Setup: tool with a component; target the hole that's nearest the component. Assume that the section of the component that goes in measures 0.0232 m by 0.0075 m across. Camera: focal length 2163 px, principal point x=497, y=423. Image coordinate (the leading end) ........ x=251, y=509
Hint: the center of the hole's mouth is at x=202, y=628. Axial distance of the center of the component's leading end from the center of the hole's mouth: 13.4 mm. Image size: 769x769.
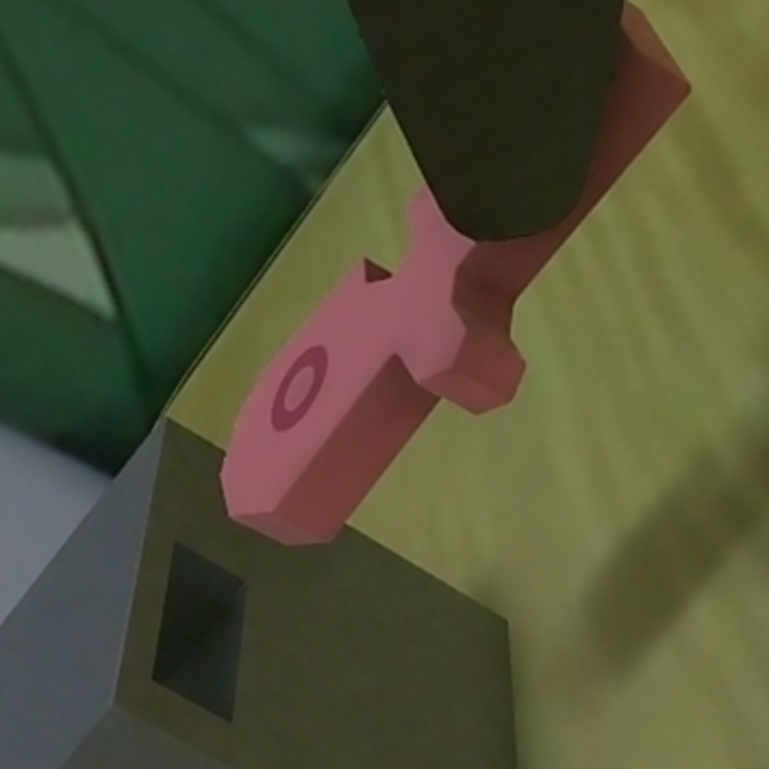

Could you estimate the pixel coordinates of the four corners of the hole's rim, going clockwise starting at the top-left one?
x=174, y=540, x=247, y=582, x=232, y=724, x=151, y=679
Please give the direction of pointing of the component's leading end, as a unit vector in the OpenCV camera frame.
[-0.61, 0.72, 0.34]
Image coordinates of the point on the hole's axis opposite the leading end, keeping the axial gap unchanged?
x=272, y=544
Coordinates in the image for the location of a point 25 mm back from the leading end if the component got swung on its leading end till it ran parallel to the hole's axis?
x=388, y=342
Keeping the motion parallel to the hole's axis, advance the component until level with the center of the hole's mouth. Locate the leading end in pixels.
x=182, y=593
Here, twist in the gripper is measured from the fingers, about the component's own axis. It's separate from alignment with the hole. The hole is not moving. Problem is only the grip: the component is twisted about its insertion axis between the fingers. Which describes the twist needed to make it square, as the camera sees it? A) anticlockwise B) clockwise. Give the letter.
B
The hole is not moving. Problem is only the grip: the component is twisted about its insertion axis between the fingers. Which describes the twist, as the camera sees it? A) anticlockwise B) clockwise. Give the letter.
A
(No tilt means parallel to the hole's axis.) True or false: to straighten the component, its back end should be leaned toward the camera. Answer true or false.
true
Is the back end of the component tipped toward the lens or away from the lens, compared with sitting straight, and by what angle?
Away from the lens, 3°
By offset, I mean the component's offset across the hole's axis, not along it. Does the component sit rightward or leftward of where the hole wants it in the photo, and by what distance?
Leftward, 4.1 mm
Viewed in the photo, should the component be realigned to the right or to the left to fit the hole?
Right
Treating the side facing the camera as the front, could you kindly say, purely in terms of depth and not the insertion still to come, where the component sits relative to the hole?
Behind it
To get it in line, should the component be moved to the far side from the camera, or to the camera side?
To the camera side, 2.9 mm.
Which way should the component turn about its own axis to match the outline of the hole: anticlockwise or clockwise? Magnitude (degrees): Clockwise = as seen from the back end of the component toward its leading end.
9° clockwise
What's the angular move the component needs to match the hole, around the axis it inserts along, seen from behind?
9 degrees clockwise
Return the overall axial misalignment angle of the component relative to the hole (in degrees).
3
